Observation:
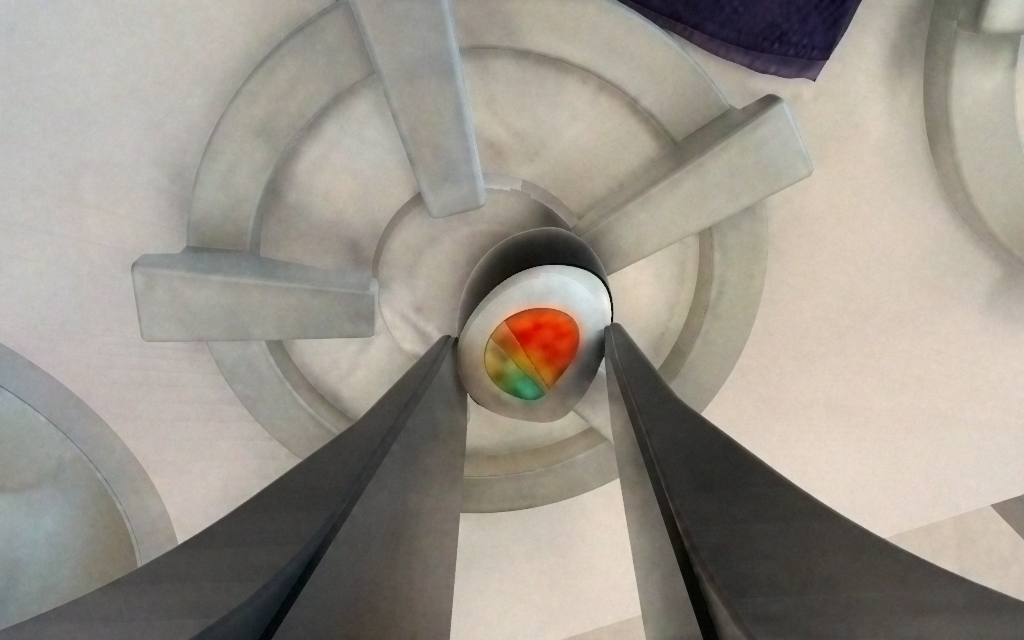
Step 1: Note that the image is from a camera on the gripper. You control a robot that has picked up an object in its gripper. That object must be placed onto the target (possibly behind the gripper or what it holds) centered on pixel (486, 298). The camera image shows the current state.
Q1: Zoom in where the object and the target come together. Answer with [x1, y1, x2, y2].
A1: [310, 90, 700, 480]
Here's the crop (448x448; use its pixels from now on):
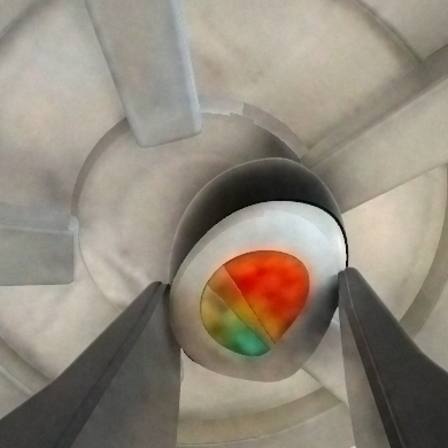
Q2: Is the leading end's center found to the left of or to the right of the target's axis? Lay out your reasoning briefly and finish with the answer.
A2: Leading end at (255, 247), target at (202, 240)
Gap along the axis ≈ 13.2 mm
Pushed straight on, it lands at (249, 218)
Its miss has a component of 49.6 px right
Scale that way ≈ 5.25 px/mm
Offset = 49.6 / 5.25 = 9.4 mm
Answer: right
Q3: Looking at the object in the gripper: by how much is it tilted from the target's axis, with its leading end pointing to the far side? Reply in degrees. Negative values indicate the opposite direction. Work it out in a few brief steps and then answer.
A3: If it were straight, the object would be seen about 26° from end-on
It's seen about 20° from end-on
Its back end leans 26 - 20 = 6° to the near side, so its leading end points to the far side
Answer: 6
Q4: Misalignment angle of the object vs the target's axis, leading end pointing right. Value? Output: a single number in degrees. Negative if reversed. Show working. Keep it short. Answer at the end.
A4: Leading end at (255, 247)
20 mm back along its center line: (263, 292)
If it were straight, that would be at (267, 302)
The difference has a component of 3.0 px left
At about 6.47 px/mm, that's 3.0 / 6.47 = 0.5 mm
Its back end leans asin(0.5 / 20) = 1° that way, so its leading end points right
Answer: 1
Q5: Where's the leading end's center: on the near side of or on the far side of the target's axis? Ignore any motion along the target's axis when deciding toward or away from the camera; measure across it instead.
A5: near side
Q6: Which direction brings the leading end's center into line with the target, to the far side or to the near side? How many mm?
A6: far side, 2.9 mm
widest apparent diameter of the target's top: 185 px
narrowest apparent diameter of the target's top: 167 px
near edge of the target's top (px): (187, 152)
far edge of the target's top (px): (215, 319)
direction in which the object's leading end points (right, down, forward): [-0.03, -0.36, 0.93]
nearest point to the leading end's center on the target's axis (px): (204, 270)
